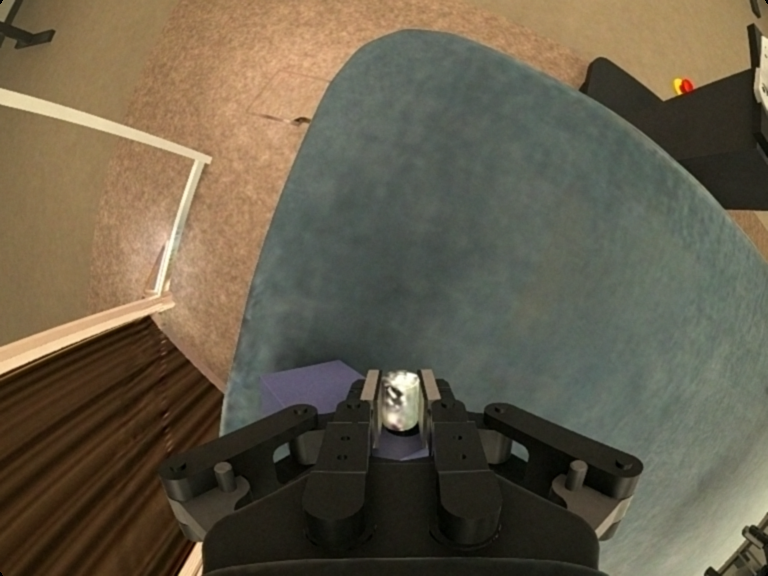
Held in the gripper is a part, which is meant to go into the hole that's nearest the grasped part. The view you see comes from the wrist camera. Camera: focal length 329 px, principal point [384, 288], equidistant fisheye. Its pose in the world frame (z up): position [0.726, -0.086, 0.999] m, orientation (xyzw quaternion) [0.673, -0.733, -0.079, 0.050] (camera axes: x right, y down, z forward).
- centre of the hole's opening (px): [403, 425]
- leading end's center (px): [400, 419]
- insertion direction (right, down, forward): [-0.06, 0.98, 0.19]
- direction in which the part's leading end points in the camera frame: [0.01, 0.96, 0.27]
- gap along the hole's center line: 4 mm
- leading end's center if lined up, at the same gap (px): [404, 419]
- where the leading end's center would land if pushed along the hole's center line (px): [399, 426]
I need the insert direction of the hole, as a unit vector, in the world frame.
[-0.99, 0.15, 0.00]
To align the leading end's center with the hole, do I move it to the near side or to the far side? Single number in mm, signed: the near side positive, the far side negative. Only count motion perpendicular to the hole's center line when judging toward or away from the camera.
-1
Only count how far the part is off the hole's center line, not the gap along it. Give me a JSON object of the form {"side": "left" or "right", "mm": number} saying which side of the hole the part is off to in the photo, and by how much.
{"side": "left", "mm": 2}
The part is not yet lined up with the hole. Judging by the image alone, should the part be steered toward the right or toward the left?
Toward the right
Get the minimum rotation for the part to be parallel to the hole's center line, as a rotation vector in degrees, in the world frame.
[1, 5, -4]
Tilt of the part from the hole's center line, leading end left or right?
right
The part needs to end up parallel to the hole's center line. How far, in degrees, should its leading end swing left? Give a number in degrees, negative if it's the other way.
4
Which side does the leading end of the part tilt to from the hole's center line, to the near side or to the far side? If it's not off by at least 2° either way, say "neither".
far side
